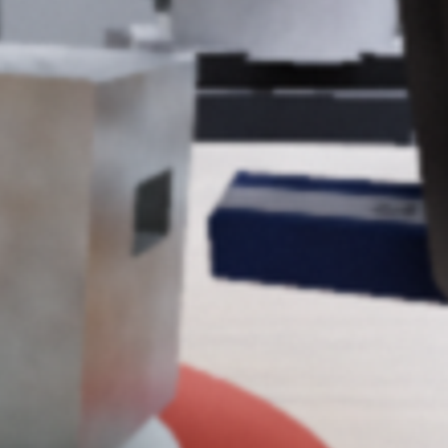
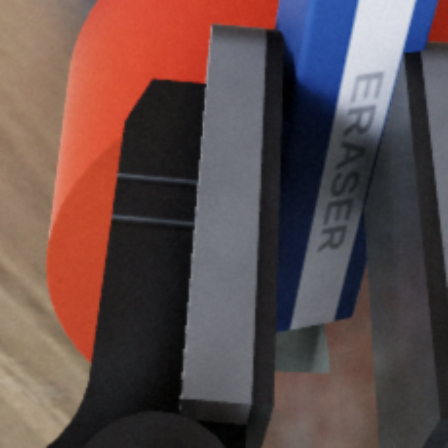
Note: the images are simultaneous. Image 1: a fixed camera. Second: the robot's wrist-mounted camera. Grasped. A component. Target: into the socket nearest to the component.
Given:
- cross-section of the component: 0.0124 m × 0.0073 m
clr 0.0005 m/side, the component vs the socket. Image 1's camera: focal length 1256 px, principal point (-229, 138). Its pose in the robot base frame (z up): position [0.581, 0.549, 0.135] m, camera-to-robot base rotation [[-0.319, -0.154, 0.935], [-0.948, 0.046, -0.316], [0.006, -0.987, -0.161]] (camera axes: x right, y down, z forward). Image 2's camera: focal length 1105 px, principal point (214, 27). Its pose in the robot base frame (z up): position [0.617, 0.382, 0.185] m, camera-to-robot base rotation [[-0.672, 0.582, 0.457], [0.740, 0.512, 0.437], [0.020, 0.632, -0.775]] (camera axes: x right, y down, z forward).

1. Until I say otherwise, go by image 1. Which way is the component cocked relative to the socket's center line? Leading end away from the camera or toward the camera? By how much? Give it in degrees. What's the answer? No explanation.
0 deg

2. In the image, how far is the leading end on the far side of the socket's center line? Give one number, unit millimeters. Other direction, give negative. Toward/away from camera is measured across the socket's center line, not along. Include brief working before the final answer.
Image 1: leading end at (222, 223), socket at (153, 211)
Image 2: leading end at (293, 303), socket at (273, 342)
Let g be the gap along the axis, d the offset away from image 1's camera, and s the offset downward in image 1
s ≈ 0.3 mm
In image 1 it looks 7.1 mm out along the axis: 0.96 g + 0.28 d = 7.1
In image 2 it looks 1.5 mm across the axis (right is positive): -1.0 d - 0.01 s = 1.5
Solving: g = 7.8 mm, d = -1.5 mm
So: -1.5

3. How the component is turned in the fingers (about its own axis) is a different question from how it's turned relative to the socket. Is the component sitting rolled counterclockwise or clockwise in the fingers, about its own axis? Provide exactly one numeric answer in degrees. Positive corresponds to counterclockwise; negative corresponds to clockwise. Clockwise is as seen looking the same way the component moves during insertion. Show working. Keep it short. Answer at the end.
Across its leading end, its midline runs from (221, 191) to (223, 254)
Square in the fingers, that would run from (223, 189) to (221, 257)
So it's rolled about 17° counterclockwise
So: 17

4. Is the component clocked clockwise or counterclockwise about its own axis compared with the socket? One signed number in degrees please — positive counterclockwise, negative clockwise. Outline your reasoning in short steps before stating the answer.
Across its leading end, its midline runs from (221, 191) to (223, 254)
Matched to the socket, that would run from (223, 189) to (221, 256)
So it's rolled about 15° counterclockwise
So: 15
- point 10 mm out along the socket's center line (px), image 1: (247, 223)
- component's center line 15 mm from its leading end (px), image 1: (377, 237)
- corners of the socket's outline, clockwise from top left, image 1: (135, 184), (173, 166), (168, 236), (131, 260)
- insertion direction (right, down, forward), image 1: [-0.83, -0.09, 0.55]
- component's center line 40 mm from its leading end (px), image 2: (346, 53)
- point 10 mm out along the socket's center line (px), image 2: (283, 291)
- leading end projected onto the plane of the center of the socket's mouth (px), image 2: (285, 342)
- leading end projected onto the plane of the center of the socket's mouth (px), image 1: (148, 213)

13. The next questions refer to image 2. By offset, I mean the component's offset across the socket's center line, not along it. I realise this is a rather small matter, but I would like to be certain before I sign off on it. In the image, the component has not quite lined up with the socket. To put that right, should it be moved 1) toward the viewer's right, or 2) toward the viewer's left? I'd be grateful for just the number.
2

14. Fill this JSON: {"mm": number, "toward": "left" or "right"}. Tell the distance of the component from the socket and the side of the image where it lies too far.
{"mm": 1.5, "toward": "right"}
